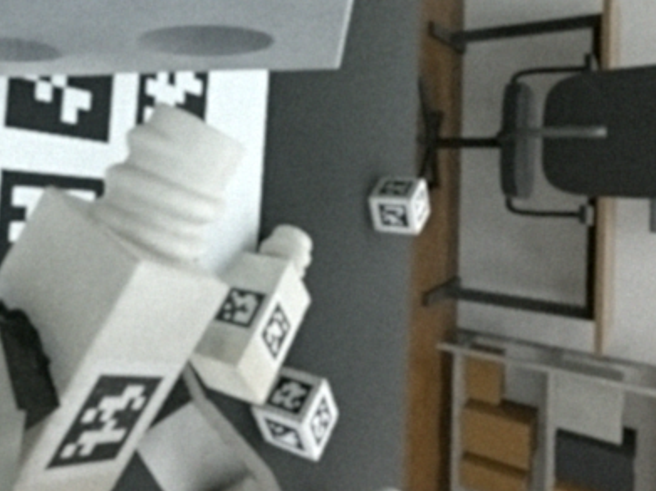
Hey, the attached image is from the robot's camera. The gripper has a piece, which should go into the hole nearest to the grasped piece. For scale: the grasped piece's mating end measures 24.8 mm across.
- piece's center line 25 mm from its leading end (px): [140, 234]
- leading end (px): [203, 125]
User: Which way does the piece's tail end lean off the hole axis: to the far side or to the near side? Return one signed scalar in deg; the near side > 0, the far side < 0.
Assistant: 0
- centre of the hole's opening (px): [204, 42]
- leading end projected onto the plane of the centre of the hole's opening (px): [205, 44]
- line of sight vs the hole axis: 77°
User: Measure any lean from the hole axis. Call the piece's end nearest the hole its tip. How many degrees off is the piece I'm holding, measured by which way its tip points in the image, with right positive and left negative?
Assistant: 28°
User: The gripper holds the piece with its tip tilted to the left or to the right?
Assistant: The tip is tilted to the right.
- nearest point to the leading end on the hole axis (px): [201, 124]
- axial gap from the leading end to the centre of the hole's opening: 1.58 cm
